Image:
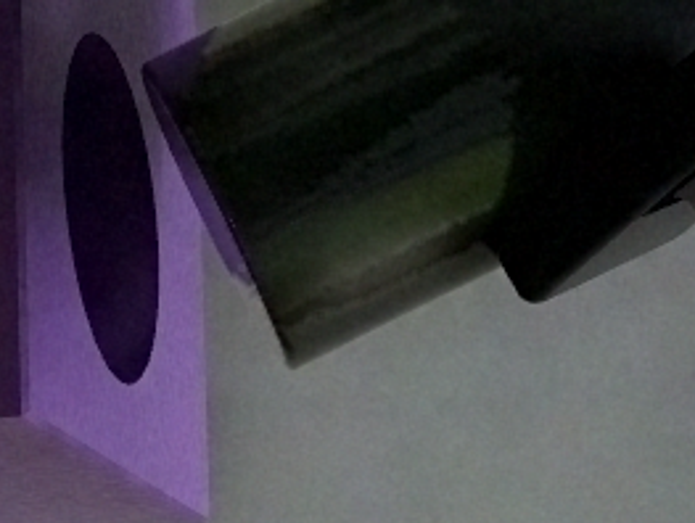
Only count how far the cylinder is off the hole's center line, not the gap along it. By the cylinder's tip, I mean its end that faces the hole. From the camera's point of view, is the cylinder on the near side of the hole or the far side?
The near side.
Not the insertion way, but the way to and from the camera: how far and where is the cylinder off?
3.1 mm too close to the camera
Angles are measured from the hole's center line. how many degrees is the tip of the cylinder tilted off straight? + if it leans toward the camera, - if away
+16°
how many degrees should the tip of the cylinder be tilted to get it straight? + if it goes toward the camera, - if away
-16°
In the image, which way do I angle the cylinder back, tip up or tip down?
Tip up
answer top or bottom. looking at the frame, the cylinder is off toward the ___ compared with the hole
bottom
